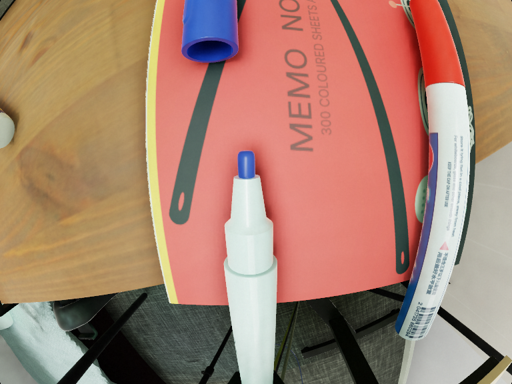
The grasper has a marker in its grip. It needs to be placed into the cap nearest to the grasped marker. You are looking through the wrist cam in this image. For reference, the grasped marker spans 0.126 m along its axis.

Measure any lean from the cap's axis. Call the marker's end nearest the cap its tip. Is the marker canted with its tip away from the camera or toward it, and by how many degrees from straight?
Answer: Tip toward the camera, 7°
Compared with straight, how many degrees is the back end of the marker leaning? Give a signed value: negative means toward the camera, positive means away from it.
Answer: +7°
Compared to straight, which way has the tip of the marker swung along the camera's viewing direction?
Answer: Toward the camera
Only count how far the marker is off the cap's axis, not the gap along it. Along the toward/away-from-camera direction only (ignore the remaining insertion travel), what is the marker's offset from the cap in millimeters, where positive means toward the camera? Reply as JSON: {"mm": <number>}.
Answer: {"mm": 5.1}
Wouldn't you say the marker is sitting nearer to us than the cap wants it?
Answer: Yes
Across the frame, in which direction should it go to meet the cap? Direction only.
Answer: left
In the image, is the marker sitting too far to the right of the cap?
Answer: Yes
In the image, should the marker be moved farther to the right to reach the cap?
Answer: No
